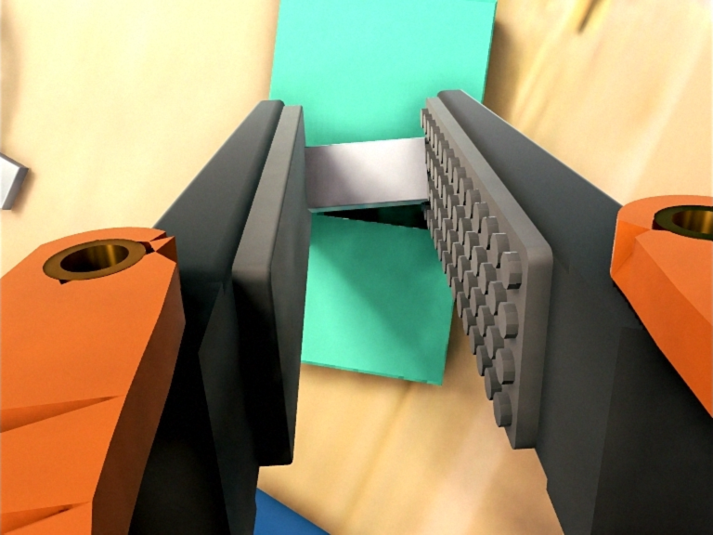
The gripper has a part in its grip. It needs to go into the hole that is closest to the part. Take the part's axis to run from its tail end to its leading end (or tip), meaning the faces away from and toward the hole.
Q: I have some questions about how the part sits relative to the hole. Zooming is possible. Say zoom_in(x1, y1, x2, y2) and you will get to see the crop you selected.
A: zoom_in(240, 10, 520, 290)
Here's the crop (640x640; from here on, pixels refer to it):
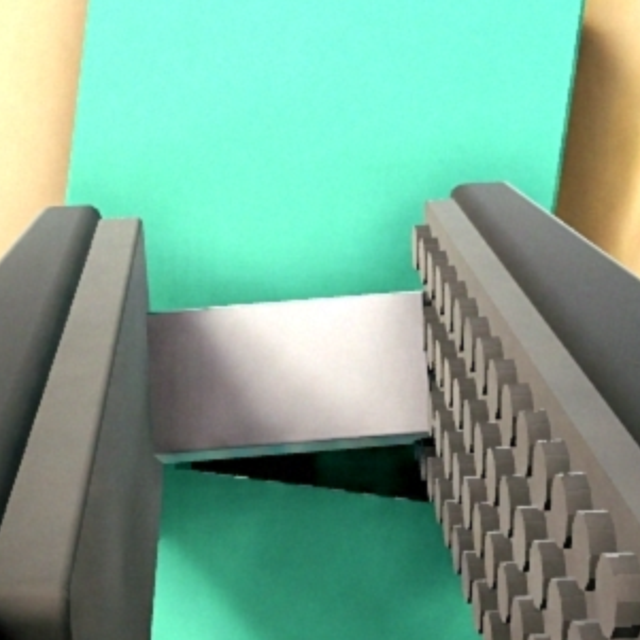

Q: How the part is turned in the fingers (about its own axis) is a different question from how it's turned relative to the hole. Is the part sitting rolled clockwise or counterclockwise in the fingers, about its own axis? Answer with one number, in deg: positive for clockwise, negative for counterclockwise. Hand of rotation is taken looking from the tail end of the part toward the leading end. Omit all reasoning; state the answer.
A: -1

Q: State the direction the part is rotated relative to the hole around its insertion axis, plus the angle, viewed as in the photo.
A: counterclockwise, 12°

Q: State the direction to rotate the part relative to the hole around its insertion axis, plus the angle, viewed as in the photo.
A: clockwise, 12°

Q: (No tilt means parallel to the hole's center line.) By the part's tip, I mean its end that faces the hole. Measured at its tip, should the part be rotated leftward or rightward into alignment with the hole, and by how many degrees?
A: Rightward, 9°

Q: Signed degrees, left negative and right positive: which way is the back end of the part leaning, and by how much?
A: +9°

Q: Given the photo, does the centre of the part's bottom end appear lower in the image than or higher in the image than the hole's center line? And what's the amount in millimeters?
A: 2.2 mm higher

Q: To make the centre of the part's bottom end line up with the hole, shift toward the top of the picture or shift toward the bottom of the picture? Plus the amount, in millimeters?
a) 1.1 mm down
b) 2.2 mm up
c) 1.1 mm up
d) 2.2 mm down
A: d

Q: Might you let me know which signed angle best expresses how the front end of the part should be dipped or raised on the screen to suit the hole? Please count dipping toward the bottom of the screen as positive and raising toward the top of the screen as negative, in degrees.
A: -2°

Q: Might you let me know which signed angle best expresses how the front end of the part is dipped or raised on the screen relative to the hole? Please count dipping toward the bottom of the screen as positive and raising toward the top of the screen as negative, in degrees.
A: +2°
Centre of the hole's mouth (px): (309, 419)
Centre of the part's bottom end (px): (282, 389)
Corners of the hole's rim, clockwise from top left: (191, 336), (447, 367), (428, 502), (174, 469)
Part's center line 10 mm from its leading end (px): (286, 375)
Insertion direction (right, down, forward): [0.14, -0.07, 0.99]
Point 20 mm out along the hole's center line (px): (277, 407)
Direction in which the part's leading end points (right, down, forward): [-0.02, -0.04, 1.00]

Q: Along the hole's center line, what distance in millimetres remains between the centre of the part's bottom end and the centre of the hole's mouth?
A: Can't tell exactly when looking along the axis: about 1 to 14 mm. A side view would settle it.
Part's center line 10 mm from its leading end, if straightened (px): (264, 380)
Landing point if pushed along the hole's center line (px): (288, 392)
